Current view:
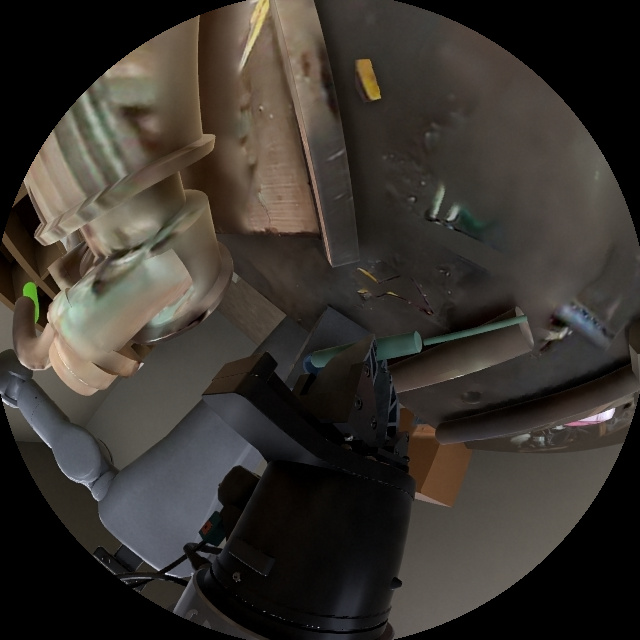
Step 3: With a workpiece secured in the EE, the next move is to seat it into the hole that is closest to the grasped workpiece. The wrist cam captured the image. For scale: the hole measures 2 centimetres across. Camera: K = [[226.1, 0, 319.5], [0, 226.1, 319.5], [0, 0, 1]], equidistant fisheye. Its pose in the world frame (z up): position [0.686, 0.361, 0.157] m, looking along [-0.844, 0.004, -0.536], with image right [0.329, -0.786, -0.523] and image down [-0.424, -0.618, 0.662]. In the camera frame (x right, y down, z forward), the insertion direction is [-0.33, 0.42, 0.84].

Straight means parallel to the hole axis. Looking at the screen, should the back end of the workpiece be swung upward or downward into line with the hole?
upward
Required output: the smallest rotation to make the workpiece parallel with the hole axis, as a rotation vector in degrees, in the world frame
[0, -13, 27]
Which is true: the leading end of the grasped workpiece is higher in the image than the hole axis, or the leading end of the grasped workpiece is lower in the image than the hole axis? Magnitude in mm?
Higher, 2.4 mm
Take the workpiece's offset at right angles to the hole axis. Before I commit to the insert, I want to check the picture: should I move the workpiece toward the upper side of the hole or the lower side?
Move it toward the lower side in the picture.
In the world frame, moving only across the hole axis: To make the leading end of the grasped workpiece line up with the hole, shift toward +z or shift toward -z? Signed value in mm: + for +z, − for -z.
-0.3
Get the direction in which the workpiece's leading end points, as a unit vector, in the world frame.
[-0.87, 0.45, 0.21]
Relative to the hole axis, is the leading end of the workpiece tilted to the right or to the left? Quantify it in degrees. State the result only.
Left, 30°
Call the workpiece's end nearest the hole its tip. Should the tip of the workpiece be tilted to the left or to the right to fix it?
The tip should be tilted to the right.
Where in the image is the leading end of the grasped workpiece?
(314, 359)
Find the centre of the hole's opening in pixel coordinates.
(315, 365)
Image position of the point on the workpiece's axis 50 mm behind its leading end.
(364, 351)
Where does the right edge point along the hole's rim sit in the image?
(326, 366)
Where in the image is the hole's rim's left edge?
(305, 364)
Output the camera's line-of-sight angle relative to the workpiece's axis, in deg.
48°
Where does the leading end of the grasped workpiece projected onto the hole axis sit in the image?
(318, 362)
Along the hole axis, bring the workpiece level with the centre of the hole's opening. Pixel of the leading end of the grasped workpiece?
(311, 362)
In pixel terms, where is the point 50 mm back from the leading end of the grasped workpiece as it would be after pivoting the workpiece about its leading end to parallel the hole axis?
(336, 339)
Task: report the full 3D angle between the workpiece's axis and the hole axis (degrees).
30°
